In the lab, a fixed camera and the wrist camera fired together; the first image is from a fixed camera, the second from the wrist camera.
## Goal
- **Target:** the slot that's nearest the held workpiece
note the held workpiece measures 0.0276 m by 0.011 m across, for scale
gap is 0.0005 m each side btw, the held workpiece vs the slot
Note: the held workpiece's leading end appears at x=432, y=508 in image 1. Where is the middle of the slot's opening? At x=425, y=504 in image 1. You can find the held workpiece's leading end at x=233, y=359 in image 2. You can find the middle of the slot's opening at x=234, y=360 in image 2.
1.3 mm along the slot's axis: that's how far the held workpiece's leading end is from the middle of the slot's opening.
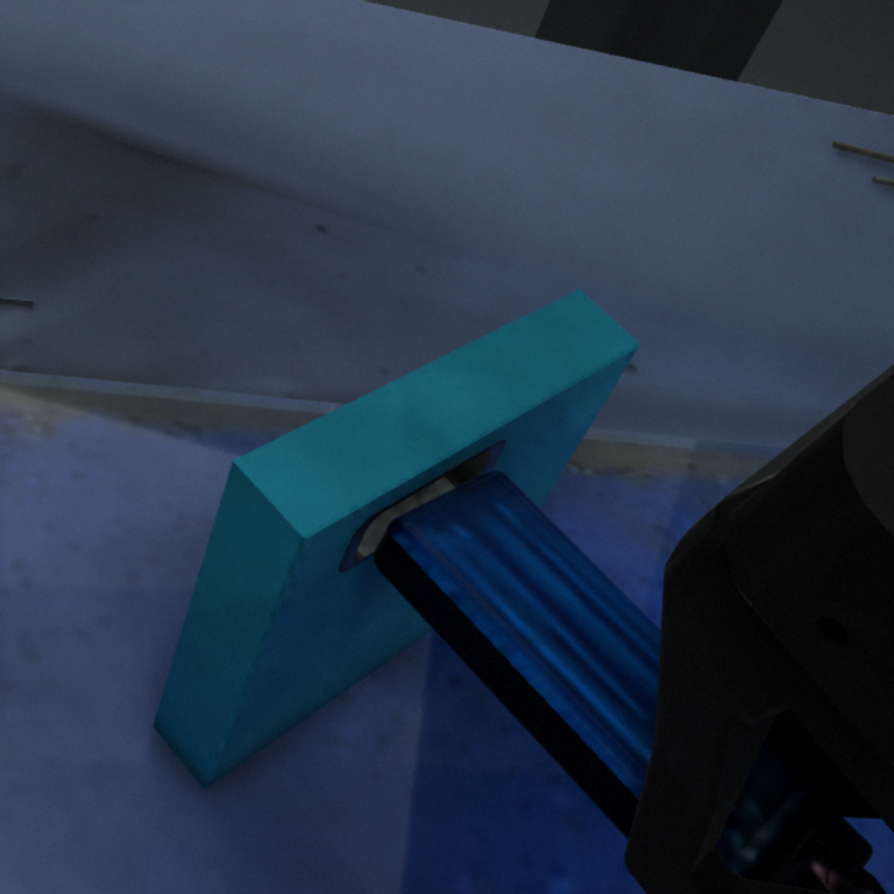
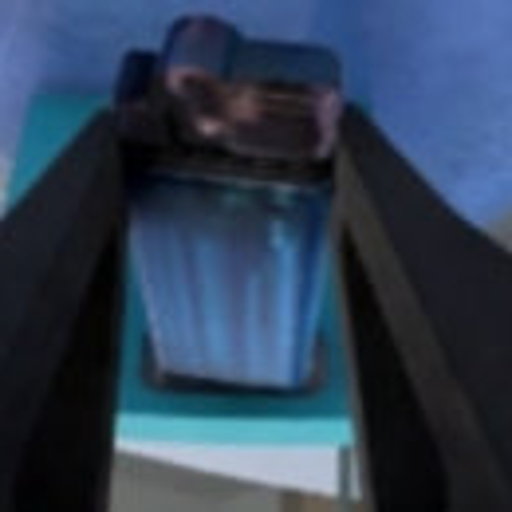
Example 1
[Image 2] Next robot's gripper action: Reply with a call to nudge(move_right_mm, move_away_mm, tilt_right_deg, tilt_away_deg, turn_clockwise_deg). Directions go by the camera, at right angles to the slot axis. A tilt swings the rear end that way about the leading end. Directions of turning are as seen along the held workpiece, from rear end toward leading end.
nudge(0.3, 0.3, 0, 0, -7)
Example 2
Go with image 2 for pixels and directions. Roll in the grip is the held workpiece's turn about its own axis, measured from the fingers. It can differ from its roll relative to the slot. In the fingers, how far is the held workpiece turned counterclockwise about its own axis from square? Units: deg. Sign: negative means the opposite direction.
-10
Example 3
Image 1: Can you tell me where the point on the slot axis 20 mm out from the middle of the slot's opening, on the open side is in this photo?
x=513, y=595
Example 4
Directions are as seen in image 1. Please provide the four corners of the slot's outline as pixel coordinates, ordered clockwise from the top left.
x=370, y=519, x=497, y=445, x=472, y=490, x=349, y=566
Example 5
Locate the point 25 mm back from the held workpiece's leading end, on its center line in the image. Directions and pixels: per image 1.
x=543, y=623
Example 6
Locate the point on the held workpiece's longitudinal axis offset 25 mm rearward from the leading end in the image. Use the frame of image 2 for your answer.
x=231, y=300
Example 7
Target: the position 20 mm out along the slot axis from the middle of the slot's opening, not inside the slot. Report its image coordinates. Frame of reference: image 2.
x=232, y=314
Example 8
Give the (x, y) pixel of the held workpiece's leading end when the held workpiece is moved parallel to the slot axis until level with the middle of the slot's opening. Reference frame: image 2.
x=233, y=362
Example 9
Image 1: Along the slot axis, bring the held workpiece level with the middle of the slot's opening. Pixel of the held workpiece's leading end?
x=426, y=502
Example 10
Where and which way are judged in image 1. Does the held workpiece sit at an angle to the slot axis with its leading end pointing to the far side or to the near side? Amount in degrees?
1° to the far side
